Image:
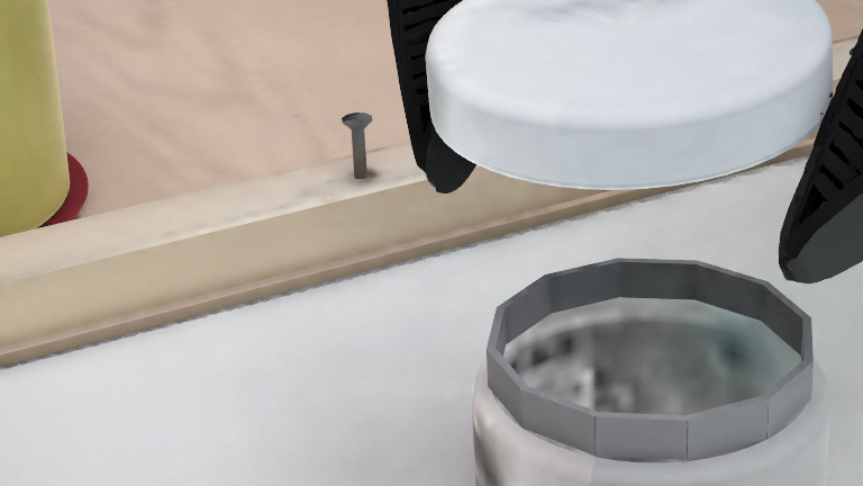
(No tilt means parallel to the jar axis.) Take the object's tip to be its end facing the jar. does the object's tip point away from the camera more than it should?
yes
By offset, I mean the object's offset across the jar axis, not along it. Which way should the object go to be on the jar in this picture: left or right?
right
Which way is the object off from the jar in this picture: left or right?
left
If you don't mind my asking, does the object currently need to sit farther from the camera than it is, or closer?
farther
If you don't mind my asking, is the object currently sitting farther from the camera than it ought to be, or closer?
closer
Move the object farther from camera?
Yes
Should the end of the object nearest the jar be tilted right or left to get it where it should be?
left
